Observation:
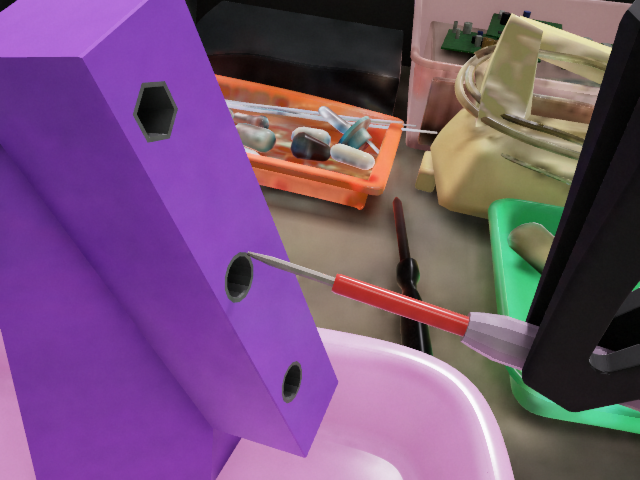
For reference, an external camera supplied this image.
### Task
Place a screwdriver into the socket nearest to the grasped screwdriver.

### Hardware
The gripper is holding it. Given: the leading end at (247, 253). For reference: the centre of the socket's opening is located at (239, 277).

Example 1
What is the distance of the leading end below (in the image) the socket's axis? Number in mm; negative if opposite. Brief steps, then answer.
Leading end at (247, 253), socket at (239, 277)
Gap along the axis ≈ 1.1 mm
Pushed straight in, it lands at (243, 252)
Its miss has a component of 25.1 px toward the top of the picture
Scale that way ≈ 4.16 px/mm
Offset = 25.1 / 4.16 = 6.0 mm
Answer: -6.0
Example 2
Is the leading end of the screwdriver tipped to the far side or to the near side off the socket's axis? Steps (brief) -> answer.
If it were straight, the screwdriver would be seen about 58° from end-on
It's seen about 78° from end-on
Its back end leans 78 - 58 = 20° to the far side, so its leading end points to the near side
Answer: Near side
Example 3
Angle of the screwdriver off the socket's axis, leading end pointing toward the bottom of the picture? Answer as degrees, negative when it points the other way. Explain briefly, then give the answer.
Leading end at (247, 253)
50 mm back along its center line: (448, 321)
If it were straight, that would be at (453, 286)
The difference has a component of 35.5 px toward the bottom of the picture
At about 4.59 px/mm, that's 35.5 / 4.59 = 7.7 mm
Its back end leans asin(7.7 / 50) = 9° that way, so its leading end points toward the top of the picture
Answer: -9
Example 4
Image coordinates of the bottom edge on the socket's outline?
(235, 298)
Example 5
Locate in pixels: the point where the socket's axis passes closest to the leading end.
(243, 278)
